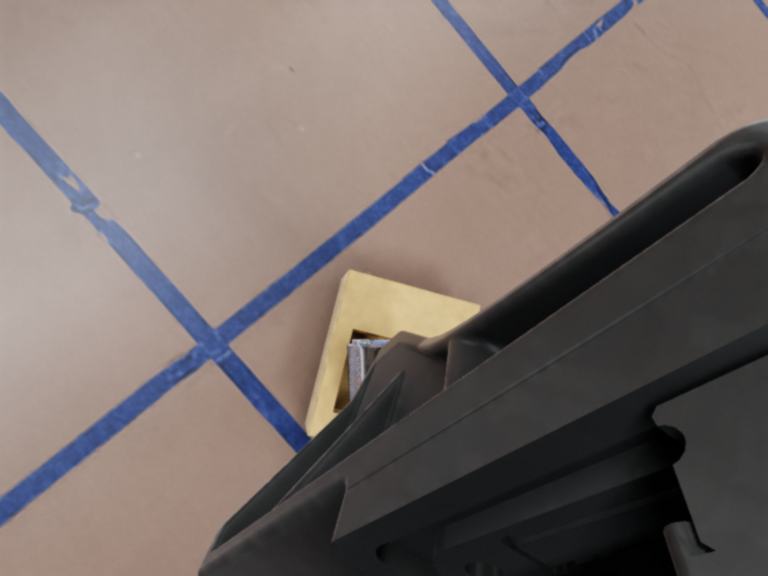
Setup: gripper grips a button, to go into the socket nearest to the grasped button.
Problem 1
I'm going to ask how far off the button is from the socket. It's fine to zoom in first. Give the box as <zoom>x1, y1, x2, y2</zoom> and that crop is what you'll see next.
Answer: <zoom>310, 310, 480, 480</zoom>
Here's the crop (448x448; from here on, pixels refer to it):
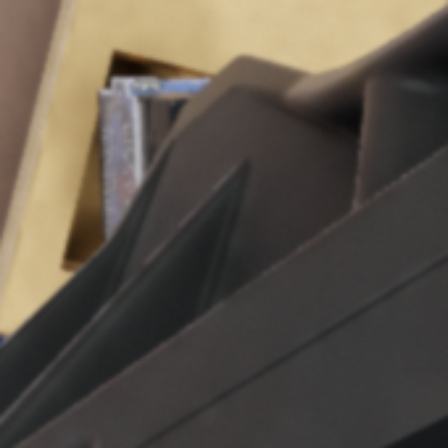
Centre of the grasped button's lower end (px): (179, 176)
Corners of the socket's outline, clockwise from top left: (113, 49), (277, 90), (231, 305), (60, 269)
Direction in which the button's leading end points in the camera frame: [-0.34, 0.10, 0.94]

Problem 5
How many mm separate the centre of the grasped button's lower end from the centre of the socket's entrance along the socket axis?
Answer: Can't tell exactly from nearly end-on: about 0 to 18 mm. A look from the side would settle it.
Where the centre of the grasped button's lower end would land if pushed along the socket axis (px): (172, 174)

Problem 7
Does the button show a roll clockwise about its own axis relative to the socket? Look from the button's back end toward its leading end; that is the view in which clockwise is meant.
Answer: No

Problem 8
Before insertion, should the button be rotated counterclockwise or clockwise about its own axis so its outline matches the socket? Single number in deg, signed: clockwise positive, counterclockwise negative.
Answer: 16

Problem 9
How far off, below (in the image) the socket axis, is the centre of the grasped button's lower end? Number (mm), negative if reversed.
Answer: -0.5

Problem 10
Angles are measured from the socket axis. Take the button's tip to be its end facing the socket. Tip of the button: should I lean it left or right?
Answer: Right.

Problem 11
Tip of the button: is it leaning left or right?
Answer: Left.
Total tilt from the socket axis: 7°
